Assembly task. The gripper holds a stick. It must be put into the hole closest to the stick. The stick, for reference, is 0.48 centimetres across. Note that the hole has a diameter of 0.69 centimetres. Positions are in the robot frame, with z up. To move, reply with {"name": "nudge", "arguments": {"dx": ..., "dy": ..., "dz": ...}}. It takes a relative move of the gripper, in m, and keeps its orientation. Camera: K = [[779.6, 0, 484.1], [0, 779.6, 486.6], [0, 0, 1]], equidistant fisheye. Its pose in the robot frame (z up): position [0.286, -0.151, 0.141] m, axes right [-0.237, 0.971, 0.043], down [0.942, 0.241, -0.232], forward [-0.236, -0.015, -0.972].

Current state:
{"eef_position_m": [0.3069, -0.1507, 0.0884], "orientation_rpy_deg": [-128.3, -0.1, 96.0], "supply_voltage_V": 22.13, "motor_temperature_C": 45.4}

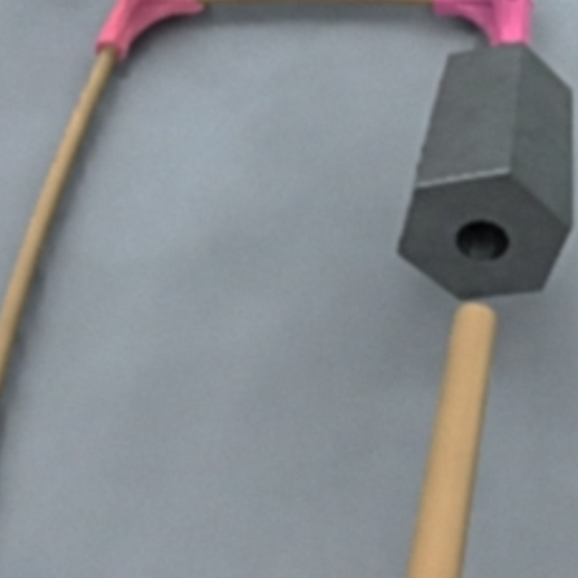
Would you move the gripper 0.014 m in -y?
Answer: {"name": "nudge", "arguments": {"dx": 0.0000, "dy": -0.0140, "dz": 0.0000}}
